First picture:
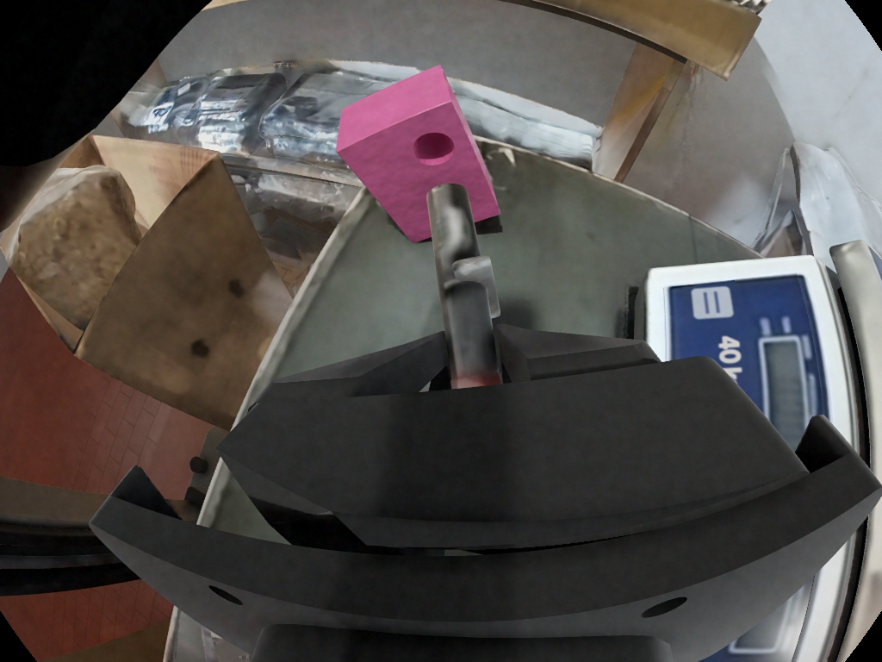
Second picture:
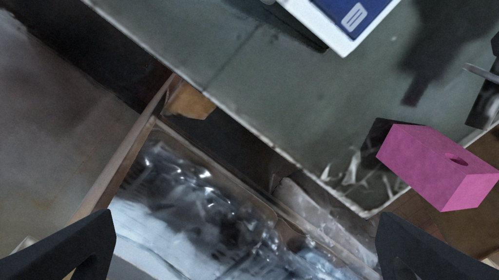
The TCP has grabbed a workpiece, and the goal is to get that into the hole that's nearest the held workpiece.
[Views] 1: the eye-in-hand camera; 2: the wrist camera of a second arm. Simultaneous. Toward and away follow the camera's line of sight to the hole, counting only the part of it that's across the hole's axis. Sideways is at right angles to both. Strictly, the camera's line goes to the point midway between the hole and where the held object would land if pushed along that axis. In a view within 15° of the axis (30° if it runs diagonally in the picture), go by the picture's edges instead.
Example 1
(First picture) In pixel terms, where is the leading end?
[446, 194]
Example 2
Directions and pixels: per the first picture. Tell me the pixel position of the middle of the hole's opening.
[433, 149]
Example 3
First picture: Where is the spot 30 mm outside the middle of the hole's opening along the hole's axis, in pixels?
[441, 195]
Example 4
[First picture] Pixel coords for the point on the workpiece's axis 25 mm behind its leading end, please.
[456, 251]
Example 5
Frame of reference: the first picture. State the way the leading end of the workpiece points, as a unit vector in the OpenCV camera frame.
[-0.13, -0.96, 0.24]
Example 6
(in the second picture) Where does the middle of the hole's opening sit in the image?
[456, 159]
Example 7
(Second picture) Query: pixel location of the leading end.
[475, 127]
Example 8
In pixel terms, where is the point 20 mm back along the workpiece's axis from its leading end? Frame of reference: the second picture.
[487, 103]
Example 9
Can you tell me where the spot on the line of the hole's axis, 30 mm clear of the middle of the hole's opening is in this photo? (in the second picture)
[477, 128]
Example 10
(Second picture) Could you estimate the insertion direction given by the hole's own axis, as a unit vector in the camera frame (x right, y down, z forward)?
[-0.28, 0.84, 0.46]
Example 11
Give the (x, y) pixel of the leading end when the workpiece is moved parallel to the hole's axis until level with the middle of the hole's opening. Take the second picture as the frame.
[454, 158]
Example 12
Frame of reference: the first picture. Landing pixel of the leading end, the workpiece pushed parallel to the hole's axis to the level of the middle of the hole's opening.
[438, 149]
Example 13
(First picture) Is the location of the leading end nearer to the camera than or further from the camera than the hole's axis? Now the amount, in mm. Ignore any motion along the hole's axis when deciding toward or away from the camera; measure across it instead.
0 mm
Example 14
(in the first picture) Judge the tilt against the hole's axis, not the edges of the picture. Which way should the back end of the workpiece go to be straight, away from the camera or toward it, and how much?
Toward the camera, 10 degrees.
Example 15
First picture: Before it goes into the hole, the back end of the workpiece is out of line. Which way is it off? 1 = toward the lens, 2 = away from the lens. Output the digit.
2
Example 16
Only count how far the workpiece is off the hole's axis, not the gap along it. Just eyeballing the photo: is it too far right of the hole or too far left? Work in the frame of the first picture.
It's too far right.
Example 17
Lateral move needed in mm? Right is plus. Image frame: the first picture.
-2 mm
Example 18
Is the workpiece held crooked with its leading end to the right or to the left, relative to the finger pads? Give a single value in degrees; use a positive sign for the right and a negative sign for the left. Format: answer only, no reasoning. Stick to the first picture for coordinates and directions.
-3
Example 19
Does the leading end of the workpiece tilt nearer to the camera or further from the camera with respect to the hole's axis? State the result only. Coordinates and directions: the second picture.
Nearer
